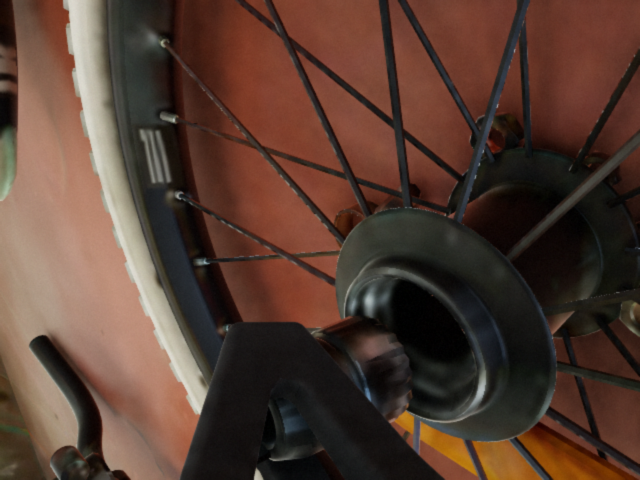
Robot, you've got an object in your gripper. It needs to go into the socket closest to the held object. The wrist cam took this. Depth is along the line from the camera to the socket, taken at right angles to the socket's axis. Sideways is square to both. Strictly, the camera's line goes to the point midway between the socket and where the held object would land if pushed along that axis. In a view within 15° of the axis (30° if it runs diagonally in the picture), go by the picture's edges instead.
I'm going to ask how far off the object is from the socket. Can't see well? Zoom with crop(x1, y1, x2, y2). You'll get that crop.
crop(210, 140, 550, 480)
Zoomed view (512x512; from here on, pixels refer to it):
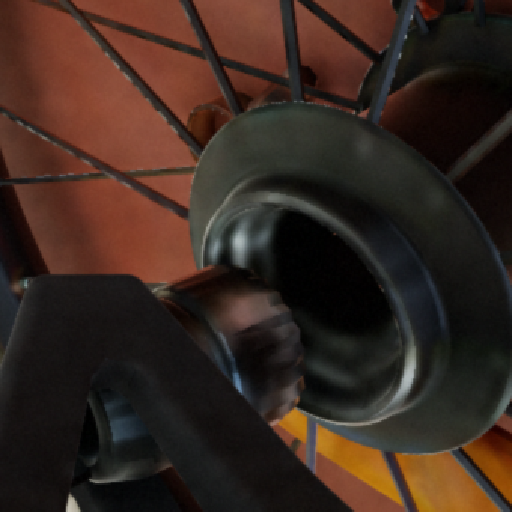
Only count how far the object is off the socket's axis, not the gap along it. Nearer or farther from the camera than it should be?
farther
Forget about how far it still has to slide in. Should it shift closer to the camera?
Yes
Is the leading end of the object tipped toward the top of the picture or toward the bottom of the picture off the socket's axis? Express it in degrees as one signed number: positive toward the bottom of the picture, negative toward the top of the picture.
12
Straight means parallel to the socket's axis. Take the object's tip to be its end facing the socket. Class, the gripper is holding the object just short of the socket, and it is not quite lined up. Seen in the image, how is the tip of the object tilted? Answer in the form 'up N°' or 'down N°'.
down 12°
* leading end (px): (255, 337)
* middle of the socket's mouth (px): (295, 313)
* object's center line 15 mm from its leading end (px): (173, 372)
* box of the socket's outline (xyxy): [209, 207, 398, 415]
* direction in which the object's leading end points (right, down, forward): [0.80, -0.21, 0.56]
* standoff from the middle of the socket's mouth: 6.1 mm
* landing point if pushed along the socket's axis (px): (280, 316)
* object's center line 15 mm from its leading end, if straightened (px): (185, 392)
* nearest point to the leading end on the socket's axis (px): (269, 334)
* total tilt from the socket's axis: 12 deg
